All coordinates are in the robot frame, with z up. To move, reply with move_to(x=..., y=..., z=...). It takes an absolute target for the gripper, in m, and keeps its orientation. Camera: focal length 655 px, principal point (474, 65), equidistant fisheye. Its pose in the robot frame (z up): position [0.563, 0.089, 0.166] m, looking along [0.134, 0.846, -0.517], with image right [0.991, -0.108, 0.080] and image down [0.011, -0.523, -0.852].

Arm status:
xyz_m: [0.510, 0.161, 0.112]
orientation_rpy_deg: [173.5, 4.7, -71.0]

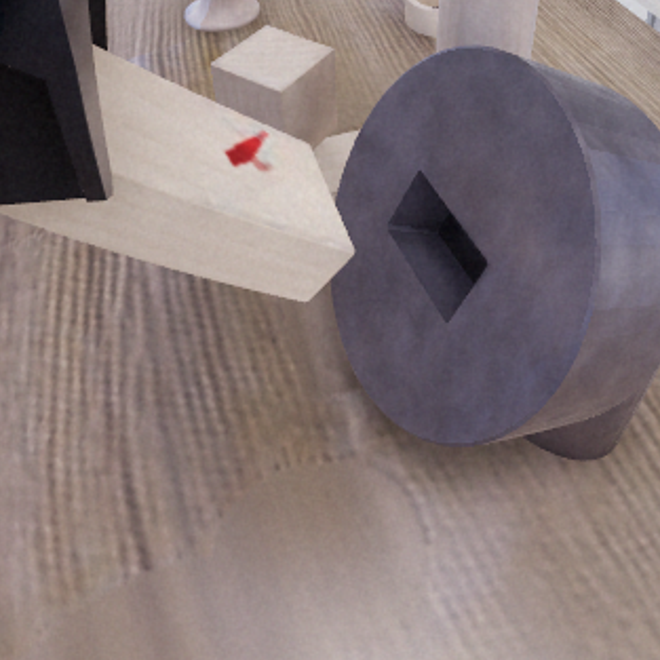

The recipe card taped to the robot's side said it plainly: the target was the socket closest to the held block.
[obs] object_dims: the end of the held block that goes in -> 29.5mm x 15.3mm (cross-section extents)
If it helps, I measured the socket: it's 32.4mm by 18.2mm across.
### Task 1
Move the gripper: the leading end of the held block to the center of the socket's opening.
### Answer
move_to(x=0.535, y=0.172, z=0.094)

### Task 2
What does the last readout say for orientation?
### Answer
[173.5, 4.7, -71.0]

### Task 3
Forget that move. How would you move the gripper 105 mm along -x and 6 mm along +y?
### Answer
move_to(x=0.405, y=0.167, z=0.112)
